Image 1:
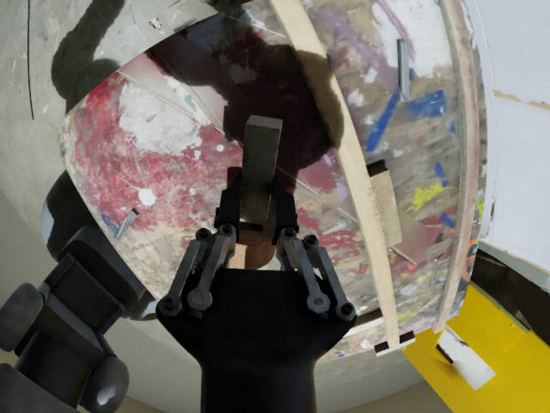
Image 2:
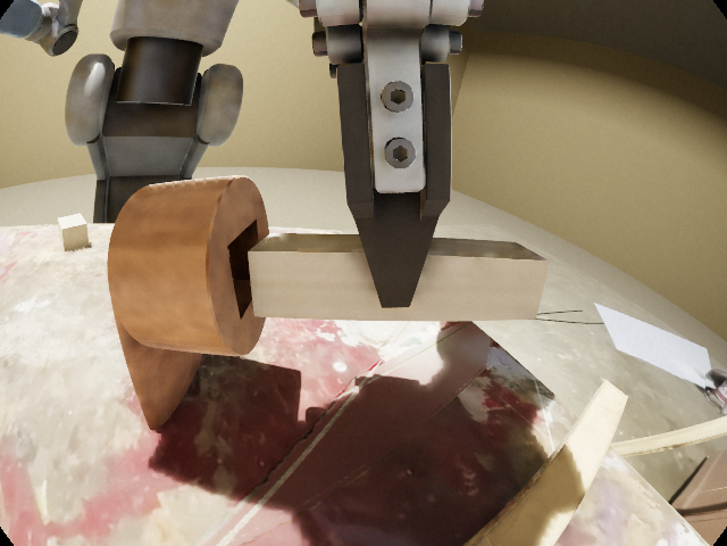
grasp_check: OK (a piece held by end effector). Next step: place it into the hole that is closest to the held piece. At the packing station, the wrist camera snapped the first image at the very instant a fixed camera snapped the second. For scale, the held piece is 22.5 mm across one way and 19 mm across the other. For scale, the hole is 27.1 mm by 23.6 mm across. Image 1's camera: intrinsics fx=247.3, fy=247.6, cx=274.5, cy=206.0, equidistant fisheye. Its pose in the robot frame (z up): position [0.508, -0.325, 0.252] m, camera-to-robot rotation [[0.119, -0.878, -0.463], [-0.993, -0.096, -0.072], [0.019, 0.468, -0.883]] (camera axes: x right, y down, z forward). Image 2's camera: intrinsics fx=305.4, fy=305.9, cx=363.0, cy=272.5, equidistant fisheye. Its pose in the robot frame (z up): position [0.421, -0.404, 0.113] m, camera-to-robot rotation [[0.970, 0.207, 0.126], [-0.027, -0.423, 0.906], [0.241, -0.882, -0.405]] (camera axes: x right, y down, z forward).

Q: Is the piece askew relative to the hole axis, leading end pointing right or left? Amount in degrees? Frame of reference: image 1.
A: 1° left
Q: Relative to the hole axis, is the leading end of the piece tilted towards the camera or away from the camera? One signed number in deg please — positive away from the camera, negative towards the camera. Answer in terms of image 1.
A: -1
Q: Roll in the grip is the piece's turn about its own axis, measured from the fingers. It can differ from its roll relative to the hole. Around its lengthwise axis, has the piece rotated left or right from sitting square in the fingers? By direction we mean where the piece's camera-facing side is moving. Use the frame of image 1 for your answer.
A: Left
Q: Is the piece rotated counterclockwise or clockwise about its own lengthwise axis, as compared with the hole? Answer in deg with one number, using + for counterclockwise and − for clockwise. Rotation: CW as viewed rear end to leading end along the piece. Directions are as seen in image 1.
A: -6
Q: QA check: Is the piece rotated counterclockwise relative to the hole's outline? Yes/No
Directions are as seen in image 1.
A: No
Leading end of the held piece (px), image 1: (253, 215)
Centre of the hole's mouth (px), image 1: (247, 220)
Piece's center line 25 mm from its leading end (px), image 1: (256, 192)
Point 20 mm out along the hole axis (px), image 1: (248, 202)
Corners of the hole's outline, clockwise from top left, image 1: (233, 209), (263, 212), (262, 231), (230, 228)
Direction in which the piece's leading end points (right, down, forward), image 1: [-0.13, 0.76, 0.64]
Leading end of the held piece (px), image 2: (262, 271)
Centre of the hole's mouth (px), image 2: (248, 265)
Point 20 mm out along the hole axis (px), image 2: (308, 266)
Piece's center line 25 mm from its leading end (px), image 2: (344, 273)
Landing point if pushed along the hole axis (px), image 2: (242, 271)
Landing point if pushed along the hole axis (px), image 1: (253, 221)
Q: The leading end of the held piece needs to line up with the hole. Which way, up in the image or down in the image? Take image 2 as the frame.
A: Up
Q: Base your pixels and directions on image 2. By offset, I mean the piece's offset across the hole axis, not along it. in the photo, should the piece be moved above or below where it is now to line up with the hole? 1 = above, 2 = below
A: 1
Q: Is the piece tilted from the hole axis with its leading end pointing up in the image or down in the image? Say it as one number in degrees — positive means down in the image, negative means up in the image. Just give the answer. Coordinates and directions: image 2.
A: -1
